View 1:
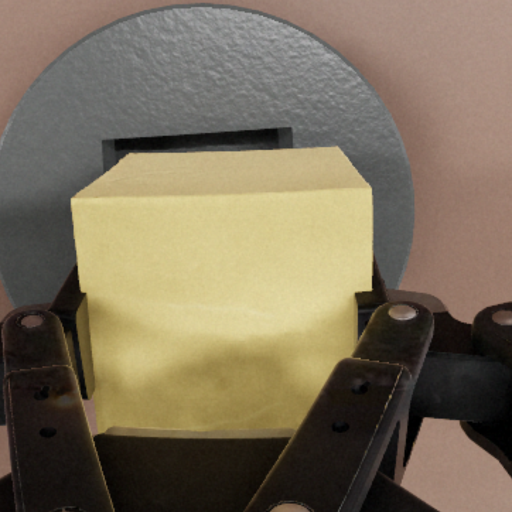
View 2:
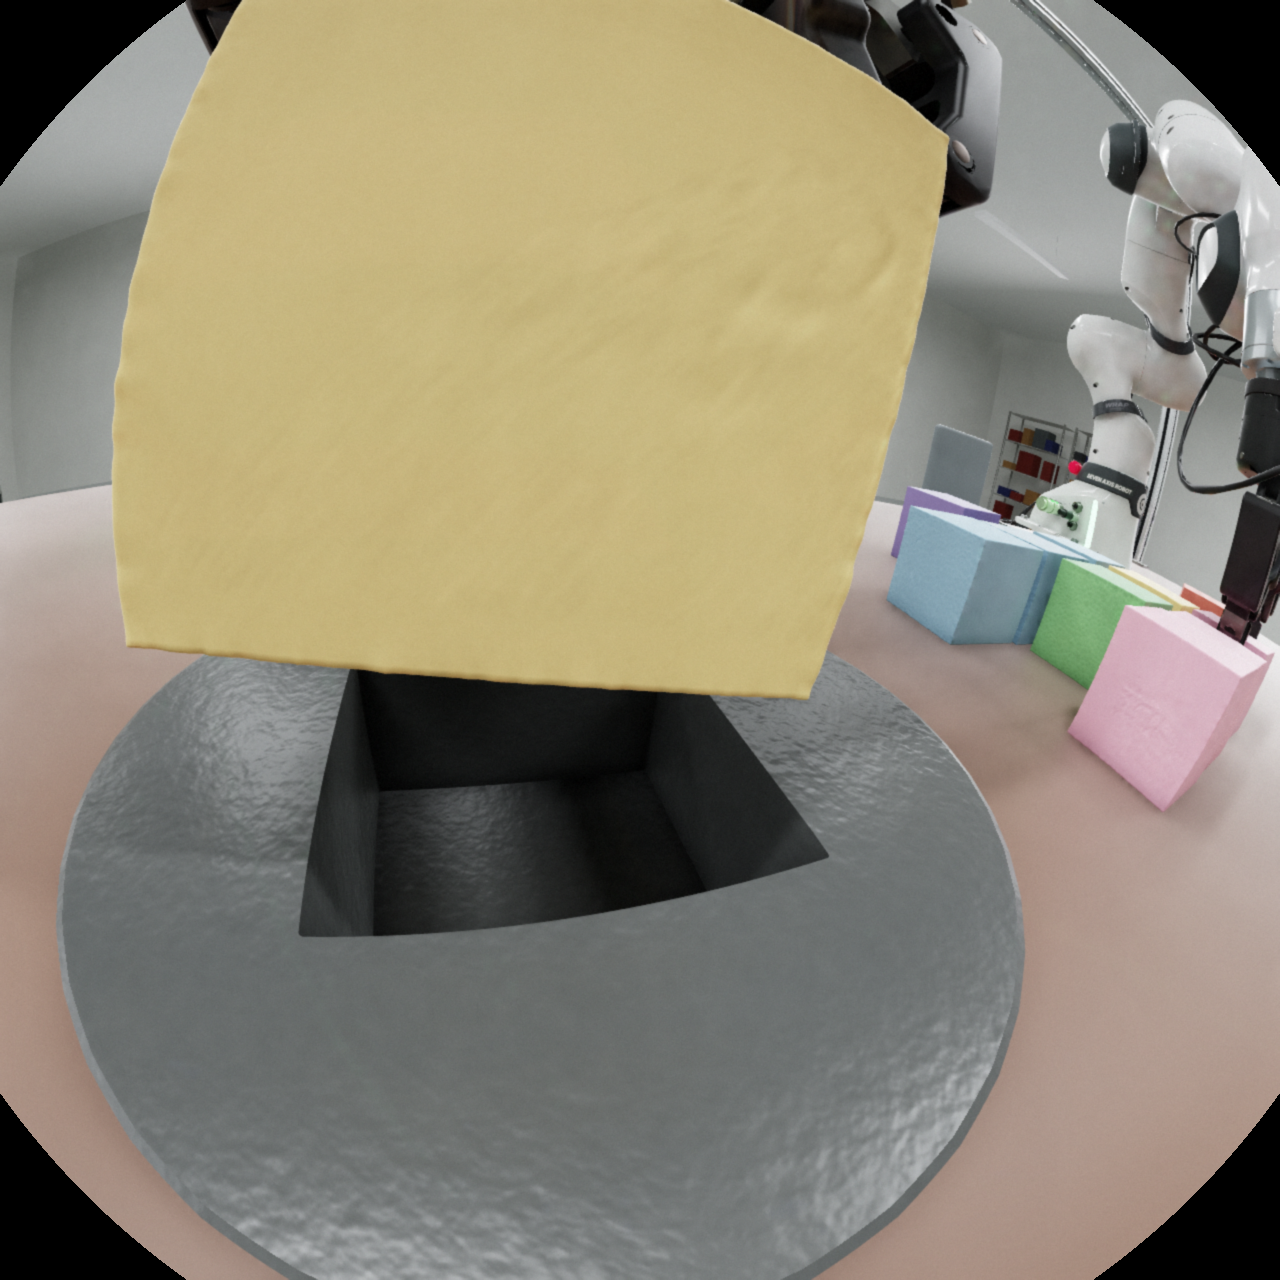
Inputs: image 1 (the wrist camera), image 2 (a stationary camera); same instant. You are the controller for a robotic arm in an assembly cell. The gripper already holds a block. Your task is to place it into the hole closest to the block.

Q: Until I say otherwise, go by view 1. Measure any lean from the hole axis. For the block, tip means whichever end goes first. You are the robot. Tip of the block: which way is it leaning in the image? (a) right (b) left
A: a
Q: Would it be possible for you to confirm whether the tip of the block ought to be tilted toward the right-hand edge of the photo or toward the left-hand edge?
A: It ought to be tilted toward the left-hand edge.
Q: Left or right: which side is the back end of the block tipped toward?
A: Left
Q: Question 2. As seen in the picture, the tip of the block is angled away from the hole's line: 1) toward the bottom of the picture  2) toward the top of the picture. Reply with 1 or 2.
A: 2
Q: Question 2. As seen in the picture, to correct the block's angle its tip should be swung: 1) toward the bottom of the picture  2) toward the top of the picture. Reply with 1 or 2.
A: 1
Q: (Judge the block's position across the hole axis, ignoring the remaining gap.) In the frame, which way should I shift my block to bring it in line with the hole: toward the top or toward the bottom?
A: top
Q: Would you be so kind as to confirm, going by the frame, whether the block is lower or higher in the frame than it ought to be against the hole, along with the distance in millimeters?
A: Lower, 1.3 mm
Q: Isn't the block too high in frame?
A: No
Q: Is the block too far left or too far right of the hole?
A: right
